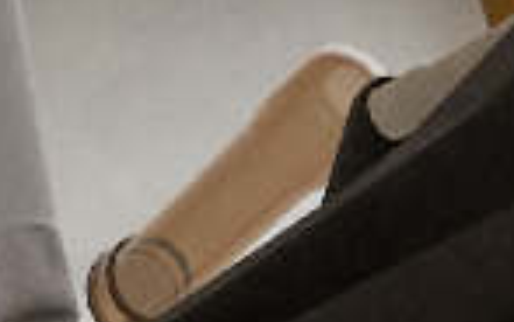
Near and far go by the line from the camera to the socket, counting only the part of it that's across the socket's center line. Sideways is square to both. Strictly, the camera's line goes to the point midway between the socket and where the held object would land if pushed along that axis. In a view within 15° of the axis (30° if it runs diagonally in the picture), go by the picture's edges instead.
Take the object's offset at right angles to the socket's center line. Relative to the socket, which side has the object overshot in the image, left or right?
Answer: Right
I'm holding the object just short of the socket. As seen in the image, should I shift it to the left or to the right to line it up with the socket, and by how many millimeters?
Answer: To the left, 3.2 mm
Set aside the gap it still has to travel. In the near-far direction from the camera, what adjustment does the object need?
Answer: Move it farther from the camera.
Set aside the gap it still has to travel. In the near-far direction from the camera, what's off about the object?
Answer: It's too near the camera.
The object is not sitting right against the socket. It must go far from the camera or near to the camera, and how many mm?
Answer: Far from the camera, by 2.4 mm.
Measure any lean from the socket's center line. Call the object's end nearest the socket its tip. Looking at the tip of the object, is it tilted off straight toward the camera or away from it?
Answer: Toward
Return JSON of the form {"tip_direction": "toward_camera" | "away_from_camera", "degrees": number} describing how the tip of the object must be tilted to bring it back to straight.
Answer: {"tip_direction": "away_from_camera", "degrees": 14}
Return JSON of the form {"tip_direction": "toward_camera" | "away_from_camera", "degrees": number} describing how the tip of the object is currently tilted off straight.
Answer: {"tip_direction": "toward_camera", "degrees": 14}
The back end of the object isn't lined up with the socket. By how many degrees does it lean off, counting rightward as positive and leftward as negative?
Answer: +13°
